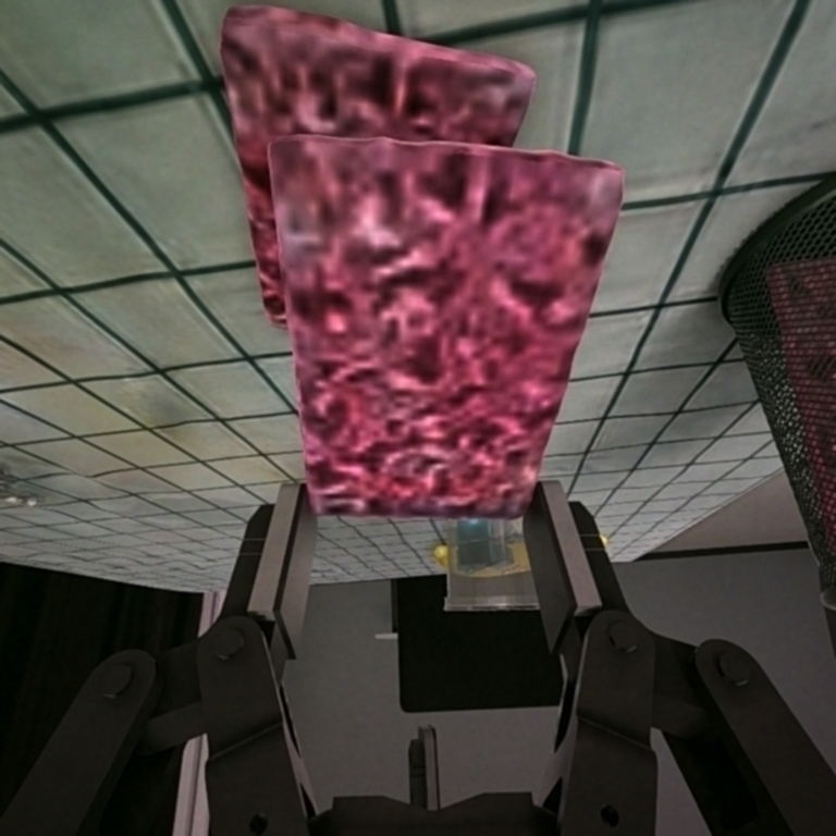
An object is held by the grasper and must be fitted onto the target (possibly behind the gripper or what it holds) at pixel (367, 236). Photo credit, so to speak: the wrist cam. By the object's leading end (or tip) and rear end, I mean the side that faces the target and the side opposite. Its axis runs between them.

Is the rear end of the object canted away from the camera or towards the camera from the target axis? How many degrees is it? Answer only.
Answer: Towards, 25 degrees
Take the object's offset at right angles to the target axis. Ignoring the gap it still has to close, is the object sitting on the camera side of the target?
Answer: Yes
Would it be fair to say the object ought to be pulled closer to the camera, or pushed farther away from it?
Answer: pushed
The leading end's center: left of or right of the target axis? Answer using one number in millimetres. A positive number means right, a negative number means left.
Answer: 14.1
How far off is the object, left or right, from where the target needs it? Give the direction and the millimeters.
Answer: 14.1 mm right
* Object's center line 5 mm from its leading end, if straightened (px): x=433, y=392
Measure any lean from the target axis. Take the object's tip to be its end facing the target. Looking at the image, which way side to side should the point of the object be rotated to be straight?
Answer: Left
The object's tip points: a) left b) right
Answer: b
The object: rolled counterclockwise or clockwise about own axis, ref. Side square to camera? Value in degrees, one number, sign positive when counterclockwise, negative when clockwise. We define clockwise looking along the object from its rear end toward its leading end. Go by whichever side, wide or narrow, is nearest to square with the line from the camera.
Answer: -8
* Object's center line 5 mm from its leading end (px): x=433, y=386
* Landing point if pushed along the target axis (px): x=421, y=229
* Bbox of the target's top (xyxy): [210, 14, 545, 341]
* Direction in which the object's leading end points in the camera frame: [-0.02, -0.64, 0.77]
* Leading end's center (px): x=432, y=373
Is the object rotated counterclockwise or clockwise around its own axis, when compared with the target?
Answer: Counterclockwise
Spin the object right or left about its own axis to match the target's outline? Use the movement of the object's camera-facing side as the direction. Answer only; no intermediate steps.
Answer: Right
